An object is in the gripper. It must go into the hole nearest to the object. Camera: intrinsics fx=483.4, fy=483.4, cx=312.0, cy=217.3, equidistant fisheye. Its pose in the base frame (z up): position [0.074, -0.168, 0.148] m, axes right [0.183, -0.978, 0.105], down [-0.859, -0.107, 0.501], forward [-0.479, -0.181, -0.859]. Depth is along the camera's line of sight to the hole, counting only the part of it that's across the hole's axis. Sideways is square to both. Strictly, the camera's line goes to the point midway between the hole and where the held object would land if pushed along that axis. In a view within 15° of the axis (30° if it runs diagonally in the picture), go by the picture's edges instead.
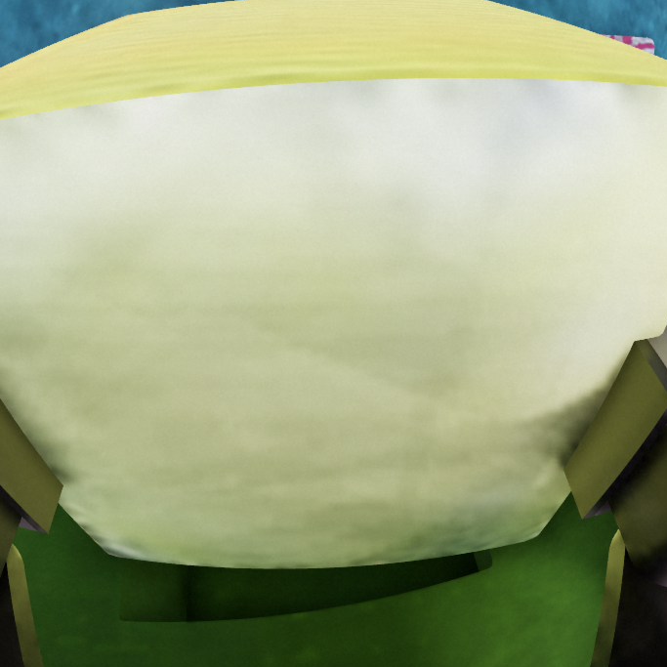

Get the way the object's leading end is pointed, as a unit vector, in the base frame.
[-0.97, -0.24, 0.01]
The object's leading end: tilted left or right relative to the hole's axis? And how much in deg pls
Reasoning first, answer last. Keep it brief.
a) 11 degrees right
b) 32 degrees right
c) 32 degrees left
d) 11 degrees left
Leading end at (318, 402)
50 mm back along its center line: (300, 167)
If it were straight, that would be at (228, 183)
The difference has a component of 70.1 px right
At about 7.26 px/mm, that's 70.1 / 7.26 = 9.7 mm
Its back end leans asin(9.7 / 50) = 11° that way, so its leading end points left
Answer: d
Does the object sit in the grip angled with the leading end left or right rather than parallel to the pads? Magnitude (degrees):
right, 1 degree
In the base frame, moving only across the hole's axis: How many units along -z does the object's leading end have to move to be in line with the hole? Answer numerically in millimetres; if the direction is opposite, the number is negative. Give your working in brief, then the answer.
Move right ≈ -12.0 mm, along [0.41, -0.86, -0.30]
Move farther from the camera ≈ 0.5 mm, along [-0.13, 0.27, -0.95]
z: -12.0 × -0.3 + 0.5 × -0.95 = 3.1 mm
Answer: -3.1
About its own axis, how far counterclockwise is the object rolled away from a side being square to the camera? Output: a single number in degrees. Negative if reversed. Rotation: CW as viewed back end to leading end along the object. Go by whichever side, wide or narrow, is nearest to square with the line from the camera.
-2
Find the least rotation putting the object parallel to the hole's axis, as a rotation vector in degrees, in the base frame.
[0, 0, 12]
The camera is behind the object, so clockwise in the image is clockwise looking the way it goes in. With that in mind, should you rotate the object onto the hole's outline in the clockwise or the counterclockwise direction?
Rotate it in the counterclockwise direction.
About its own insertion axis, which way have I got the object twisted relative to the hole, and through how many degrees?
Clockwise, through 5 degrees.
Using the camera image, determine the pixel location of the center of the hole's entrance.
(280, 454)
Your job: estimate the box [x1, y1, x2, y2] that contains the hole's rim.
[118, 305, 499, 621]
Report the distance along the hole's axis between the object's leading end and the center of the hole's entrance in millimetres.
11.2 mm
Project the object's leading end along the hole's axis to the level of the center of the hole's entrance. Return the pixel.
(331, 431)
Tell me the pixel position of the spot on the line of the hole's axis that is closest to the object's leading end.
(263, 427)
